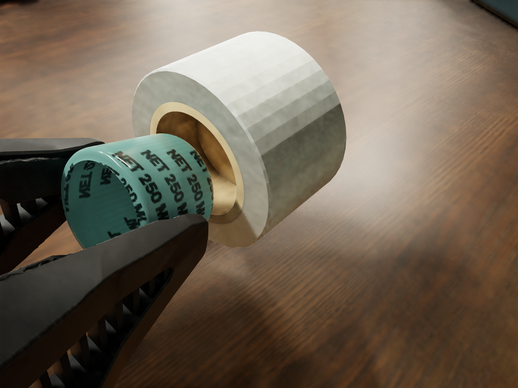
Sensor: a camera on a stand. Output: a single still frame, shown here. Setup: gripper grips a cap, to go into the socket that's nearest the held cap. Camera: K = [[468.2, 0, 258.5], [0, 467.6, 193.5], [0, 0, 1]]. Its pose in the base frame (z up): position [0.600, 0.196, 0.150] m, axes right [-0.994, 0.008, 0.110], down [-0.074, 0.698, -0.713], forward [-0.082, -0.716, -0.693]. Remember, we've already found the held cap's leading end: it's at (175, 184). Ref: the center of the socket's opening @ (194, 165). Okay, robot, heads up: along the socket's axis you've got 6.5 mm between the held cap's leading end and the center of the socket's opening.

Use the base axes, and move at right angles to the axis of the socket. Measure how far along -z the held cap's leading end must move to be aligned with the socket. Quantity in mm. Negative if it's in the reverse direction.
-4.3
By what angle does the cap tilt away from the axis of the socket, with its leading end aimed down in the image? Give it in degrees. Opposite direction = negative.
+7.7
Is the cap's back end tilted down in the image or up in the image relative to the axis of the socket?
up
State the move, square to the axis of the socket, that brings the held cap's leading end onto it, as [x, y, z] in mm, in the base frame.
[-0.7, 0.7, 4.3]
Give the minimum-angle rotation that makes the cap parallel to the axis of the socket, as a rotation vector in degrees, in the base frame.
[-13, 11, -4]
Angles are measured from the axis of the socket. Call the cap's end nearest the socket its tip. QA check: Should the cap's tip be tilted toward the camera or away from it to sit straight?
The tip should be tilted 15.7° toward the camera.
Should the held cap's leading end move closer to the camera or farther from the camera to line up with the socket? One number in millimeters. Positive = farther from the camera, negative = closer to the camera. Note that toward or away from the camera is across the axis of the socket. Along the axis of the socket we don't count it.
-4.0
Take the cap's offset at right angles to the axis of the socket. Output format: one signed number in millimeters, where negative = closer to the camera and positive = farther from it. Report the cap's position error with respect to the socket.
4.0
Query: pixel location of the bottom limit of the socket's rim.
(224, 213)
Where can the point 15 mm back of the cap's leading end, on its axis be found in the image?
(138, 198)
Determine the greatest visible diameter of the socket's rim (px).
116
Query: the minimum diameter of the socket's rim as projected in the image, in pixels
61
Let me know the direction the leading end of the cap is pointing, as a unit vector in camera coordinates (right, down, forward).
[0.54, -0.28, 0.80]
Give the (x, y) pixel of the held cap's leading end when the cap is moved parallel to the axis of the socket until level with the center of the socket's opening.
(191, 174)
